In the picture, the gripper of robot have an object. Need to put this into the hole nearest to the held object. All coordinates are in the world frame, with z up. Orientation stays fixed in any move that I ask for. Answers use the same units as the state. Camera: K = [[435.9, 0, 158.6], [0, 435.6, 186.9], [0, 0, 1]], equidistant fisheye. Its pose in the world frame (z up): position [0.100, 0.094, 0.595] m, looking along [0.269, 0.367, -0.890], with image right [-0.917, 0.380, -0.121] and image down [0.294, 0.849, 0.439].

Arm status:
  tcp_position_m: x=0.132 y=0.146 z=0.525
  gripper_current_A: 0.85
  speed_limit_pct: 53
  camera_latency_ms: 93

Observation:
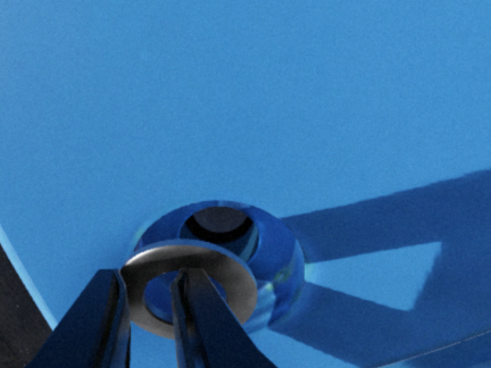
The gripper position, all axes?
x=0.132 y=0.146 z=0.525
